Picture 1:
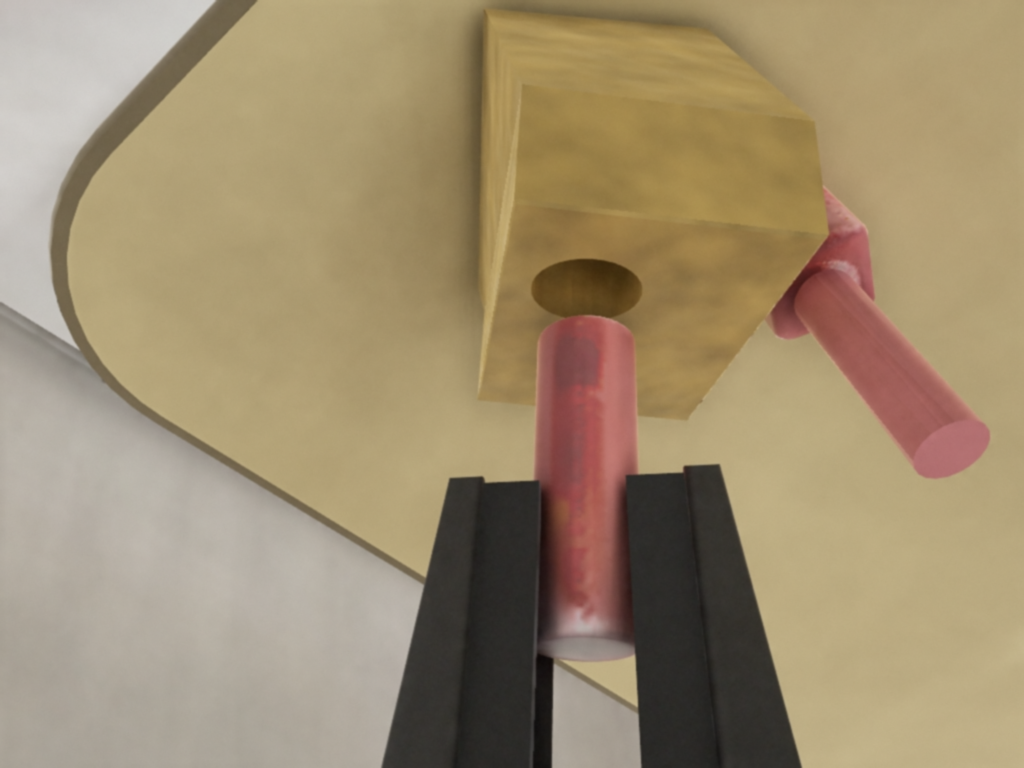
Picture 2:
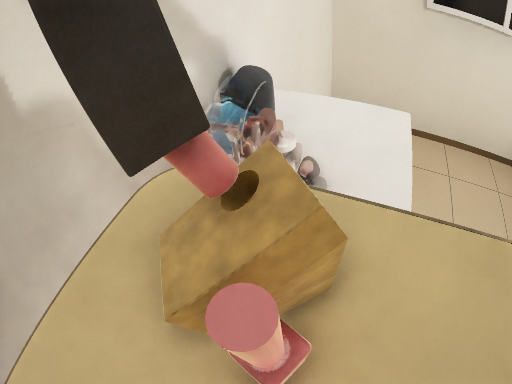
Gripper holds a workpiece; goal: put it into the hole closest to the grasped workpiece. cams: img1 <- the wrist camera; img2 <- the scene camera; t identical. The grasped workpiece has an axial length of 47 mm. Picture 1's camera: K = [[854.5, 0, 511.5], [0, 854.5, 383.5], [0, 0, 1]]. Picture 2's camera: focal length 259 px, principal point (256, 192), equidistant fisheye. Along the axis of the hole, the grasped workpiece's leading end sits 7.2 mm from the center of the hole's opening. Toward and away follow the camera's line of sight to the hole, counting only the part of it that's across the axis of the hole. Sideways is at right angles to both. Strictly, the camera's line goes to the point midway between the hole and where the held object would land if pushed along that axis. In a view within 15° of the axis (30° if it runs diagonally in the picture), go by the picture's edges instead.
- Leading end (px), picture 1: (586, 337)
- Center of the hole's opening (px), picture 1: (586, 291)
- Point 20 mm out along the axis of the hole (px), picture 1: (583, 408)
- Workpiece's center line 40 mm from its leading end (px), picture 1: (586, 594)
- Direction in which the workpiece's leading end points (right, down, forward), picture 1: [0.04, -0.86, 0.51]
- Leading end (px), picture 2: (222, 182)
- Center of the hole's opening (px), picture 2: (239, 190)
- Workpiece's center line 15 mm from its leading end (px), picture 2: (195, 153)
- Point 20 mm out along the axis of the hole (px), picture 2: (200, 156)
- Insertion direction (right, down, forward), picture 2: [0.58, 0.54, 0.61]
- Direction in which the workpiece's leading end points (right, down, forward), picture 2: [0.52, 0.59, 0.62]
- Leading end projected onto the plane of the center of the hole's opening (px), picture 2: (235, 193)
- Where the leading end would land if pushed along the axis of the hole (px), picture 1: (587, 297)
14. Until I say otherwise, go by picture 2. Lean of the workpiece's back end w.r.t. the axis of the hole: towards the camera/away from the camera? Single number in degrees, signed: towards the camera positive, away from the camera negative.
1.6
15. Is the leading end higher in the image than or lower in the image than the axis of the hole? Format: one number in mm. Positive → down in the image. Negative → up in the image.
1.7
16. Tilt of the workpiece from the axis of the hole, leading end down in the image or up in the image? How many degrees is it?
Down, 4.5°
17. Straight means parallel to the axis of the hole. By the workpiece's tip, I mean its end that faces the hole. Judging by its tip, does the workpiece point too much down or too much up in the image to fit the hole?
down
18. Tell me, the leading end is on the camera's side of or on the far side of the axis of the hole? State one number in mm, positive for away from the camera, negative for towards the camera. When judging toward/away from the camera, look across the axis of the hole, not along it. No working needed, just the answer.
0.0
